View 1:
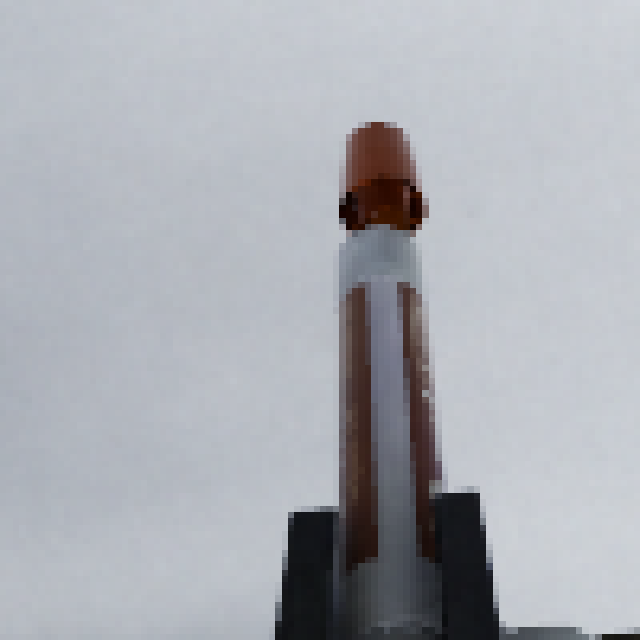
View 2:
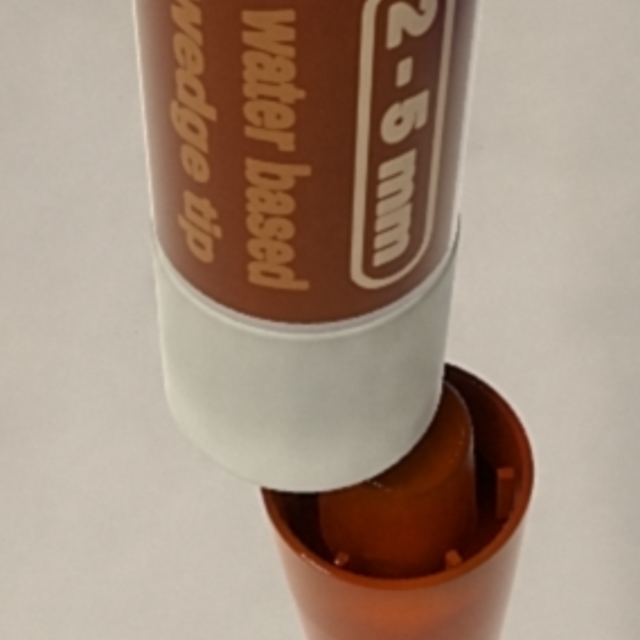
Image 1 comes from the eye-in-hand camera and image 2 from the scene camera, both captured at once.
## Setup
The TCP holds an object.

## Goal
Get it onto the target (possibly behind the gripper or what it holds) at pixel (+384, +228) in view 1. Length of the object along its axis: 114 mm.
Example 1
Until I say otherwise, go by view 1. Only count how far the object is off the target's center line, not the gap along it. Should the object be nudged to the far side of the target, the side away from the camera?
No
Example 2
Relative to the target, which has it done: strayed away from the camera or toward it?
away
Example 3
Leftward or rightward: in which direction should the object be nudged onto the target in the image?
Rightward
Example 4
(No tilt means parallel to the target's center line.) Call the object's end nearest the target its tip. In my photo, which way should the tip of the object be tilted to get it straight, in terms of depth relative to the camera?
Toward the camera
